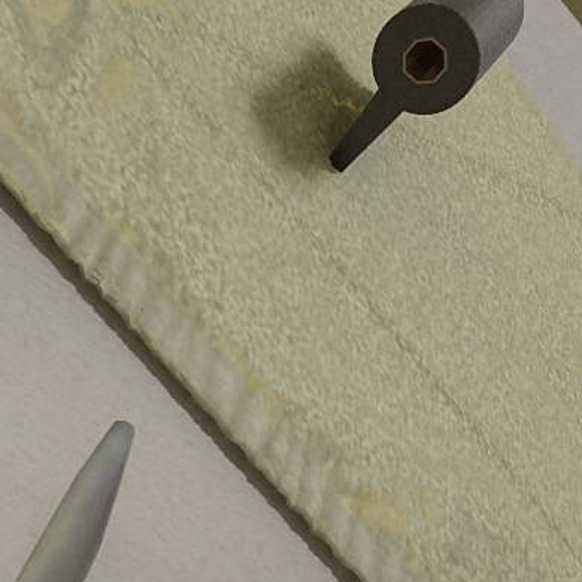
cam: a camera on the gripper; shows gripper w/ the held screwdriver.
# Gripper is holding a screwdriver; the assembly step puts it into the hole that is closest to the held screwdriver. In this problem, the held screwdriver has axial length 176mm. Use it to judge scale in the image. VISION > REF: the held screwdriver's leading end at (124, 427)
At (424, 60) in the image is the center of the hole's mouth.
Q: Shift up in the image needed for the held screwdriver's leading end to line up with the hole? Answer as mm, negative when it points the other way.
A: 2.6
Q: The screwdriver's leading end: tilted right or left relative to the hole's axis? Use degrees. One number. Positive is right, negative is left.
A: -5
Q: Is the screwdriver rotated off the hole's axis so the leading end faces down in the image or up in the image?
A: up
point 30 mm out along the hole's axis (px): (386, 97)
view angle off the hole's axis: 17°
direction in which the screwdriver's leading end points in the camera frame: [0.35, -0.67, 0.66]
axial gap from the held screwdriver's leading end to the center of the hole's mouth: 165.0 mm
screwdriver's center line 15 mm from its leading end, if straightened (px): (65, 490)
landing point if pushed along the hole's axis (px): (451, 77)
